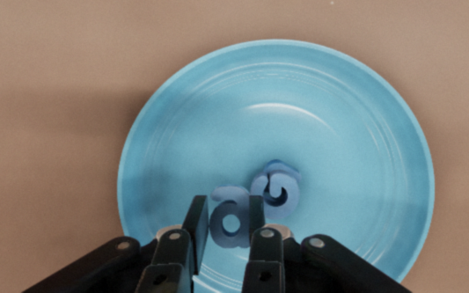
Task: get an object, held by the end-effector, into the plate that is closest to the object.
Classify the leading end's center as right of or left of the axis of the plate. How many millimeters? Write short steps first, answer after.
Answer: Leading end at (231, 213), plate at (272, 200)
Gap along the axis ≈ 18.7 mm
Pushed straight in, it lands at (233, 199)
Its miss has a component of 38.9 px left
Scale that way ≈ 1.58 px/mm
Offset = 38.9 / 1.58 = 24.6 mm
=> 24.6 mm left
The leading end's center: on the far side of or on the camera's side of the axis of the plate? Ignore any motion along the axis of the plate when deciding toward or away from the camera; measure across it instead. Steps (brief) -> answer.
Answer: Leading end at (231, 213), plate at (272, 200)
Gap along the axis ≈ 18.7 mm
Pushed straight in, it lands at (233, 199)
Its miss has a component of 1.8 px towards the camera
Scale that way ≈ 1.5 px/mm
Offset = 1.8 / 1.5 = 1.2 mm
=> Camera's side
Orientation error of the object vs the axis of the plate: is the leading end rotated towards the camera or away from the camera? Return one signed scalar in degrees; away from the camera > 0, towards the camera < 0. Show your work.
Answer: If it were straight, the object would be seen about 27° from end-on
It's seen about 13° from end-on
Its rear end leans 27 - 13 = 14° towards the camera, so its leading end points away from the camera
=> 14
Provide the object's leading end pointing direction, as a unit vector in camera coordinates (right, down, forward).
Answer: [0.03, 0.10, 0.99]
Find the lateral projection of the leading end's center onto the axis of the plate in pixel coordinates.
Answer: (275, 214)
